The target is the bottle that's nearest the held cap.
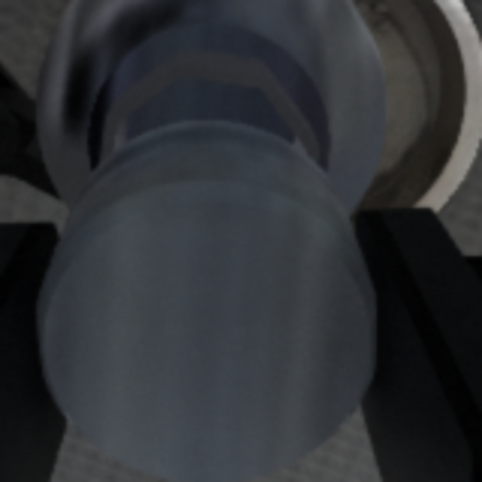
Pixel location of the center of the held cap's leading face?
(208, 256)
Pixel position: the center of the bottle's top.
(205, 174)
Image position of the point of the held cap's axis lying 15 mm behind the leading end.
(207, 340)
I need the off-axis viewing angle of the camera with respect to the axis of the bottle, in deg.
16.4°
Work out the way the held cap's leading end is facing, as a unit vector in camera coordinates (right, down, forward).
[0.01, -0.29, 0.96]
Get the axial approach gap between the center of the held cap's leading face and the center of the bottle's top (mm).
5 mm
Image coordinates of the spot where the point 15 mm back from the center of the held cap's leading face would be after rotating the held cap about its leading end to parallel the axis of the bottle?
(204, 320)
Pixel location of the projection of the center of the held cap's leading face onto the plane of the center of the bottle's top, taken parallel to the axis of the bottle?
(209, 240)
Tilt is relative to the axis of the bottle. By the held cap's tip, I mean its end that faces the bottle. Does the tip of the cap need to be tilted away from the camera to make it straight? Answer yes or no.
yes
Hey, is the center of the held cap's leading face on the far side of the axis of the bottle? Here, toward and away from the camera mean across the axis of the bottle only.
Yes
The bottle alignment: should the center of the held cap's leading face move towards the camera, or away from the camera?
Towards
